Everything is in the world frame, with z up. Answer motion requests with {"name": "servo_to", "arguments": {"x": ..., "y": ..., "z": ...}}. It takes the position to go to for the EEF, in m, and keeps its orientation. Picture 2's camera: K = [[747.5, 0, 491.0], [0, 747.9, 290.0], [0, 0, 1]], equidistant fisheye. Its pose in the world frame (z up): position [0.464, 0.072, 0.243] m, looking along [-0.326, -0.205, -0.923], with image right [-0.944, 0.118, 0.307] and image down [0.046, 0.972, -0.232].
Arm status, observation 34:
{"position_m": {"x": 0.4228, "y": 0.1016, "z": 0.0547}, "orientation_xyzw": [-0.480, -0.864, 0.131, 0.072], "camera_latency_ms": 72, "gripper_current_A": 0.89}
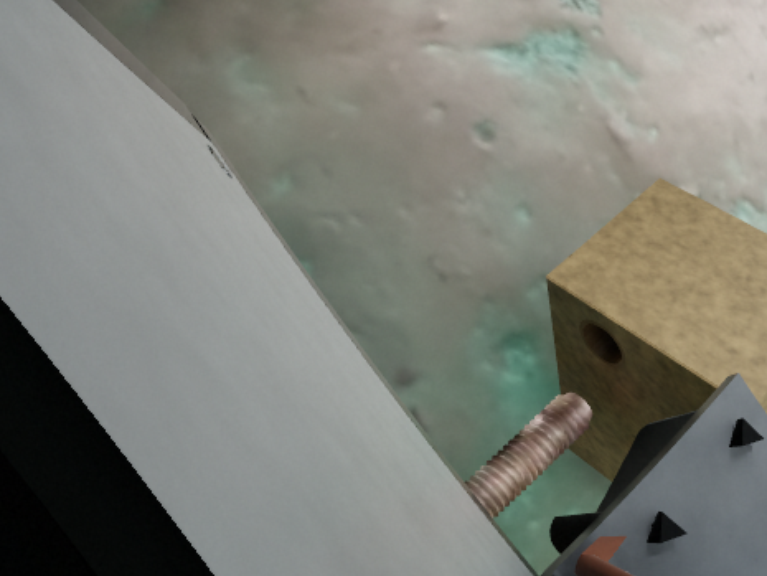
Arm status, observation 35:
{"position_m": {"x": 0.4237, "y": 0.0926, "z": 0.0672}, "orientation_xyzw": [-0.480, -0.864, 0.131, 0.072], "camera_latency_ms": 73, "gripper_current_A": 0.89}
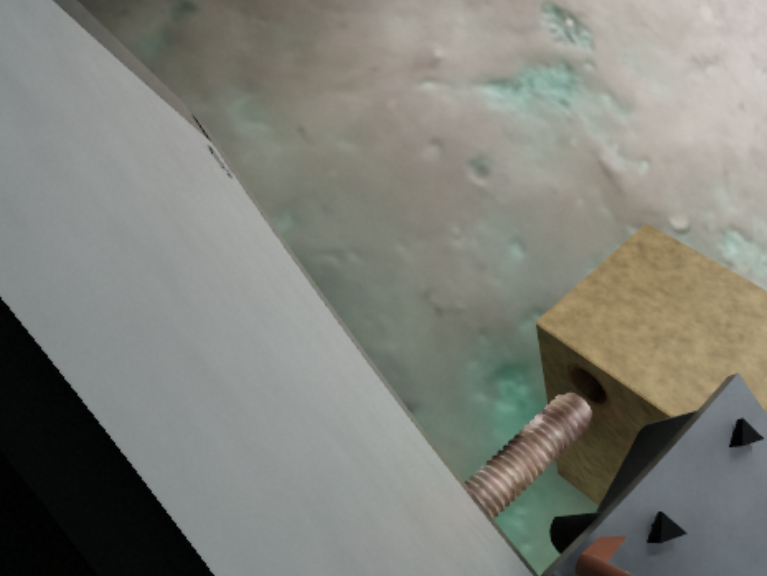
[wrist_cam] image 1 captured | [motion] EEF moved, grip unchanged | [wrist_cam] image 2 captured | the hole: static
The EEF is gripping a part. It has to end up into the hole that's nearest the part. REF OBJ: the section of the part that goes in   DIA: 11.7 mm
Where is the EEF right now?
{"x": 0.4237, "y": 0.0926, "z": 0.0672}

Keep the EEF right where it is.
{"name": "servo_to", "arguments": {"x": 0.4237, "y": 0.0926, "z": 0.0672}}

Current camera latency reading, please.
73 ms

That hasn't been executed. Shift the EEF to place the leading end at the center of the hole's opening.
{"name": "servo_to", "arguments": {"x": 0.4212, "y": 0.0879, "z": 0.0691}}
